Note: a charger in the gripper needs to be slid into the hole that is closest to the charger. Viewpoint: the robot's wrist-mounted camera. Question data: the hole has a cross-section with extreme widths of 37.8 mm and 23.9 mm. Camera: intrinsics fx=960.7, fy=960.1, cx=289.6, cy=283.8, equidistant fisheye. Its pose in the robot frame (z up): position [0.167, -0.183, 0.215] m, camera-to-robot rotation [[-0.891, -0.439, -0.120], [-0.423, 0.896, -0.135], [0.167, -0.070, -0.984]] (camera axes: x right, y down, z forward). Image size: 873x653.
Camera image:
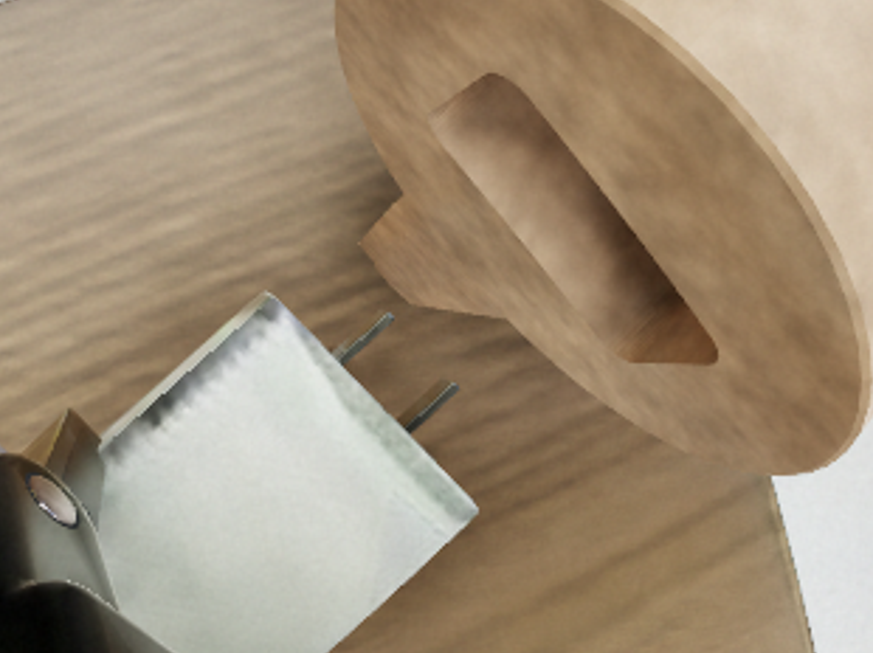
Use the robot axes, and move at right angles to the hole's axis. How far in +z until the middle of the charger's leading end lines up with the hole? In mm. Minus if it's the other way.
25

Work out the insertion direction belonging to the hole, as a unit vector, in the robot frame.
[-0.39, -0.92, 0.00]

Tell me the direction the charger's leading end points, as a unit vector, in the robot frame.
[-0.37, -0.92, 0.10]

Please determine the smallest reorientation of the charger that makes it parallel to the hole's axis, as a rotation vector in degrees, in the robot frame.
[5, -2, -1]

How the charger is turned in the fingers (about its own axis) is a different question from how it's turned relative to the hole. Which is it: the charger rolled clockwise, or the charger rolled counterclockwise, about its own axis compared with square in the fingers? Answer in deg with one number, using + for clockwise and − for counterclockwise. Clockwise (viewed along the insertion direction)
-7

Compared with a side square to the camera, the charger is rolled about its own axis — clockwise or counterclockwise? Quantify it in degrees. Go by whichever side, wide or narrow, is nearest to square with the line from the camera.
clockwise, 12 degrees

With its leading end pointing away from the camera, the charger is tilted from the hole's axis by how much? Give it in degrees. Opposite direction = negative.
-6

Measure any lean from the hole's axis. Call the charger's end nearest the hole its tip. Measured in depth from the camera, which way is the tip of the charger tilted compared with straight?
Toward the camera

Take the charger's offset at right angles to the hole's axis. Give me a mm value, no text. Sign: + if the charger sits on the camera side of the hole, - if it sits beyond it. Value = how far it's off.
-25
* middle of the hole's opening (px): (568, 232)
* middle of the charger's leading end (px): (420, 347)
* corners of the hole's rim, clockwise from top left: (420, 119), (500, 63), (731, 366), (616, 362)
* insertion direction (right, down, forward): [0.74, -0.65, 0.17]
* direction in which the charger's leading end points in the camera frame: [0.74, -0.67, 0.07]
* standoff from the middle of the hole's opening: 14 mm
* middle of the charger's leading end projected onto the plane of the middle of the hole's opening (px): (498, 273)
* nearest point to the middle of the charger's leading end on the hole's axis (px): (475, 323)
